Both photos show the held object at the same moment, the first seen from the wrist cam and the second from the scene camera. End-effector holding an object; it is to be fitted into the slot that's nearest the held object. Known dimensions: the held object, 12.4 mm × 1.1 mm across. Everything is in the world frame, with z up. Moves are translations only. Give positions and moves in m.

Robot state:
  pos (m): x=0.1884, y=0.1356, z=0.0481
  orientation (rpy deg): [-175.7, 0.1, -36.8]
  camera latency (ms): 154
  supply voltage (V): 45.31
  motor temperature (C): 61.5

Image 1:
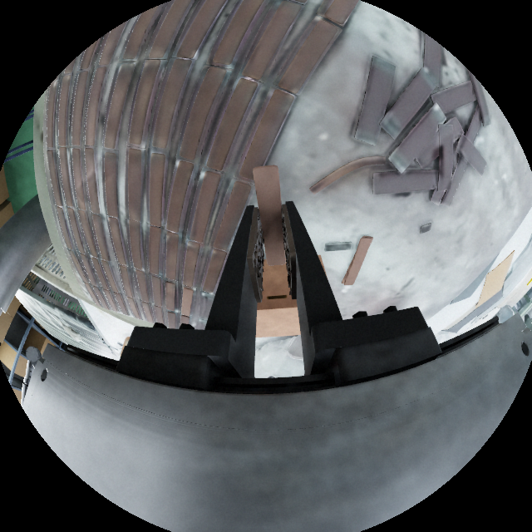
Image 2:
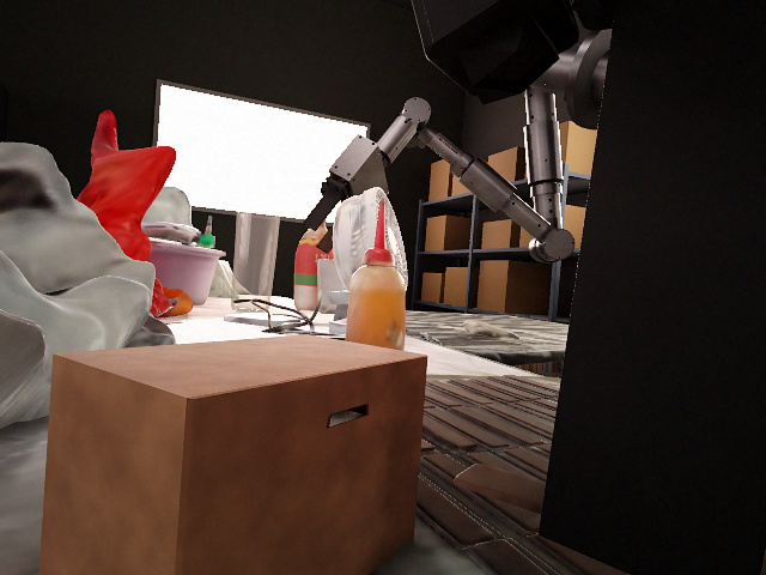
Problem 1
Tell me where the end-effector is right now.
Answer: x=0.1884, y=0.1356, z=0.0481
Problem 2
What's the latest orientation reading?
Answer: [-175.7, 0.1, -36.8]
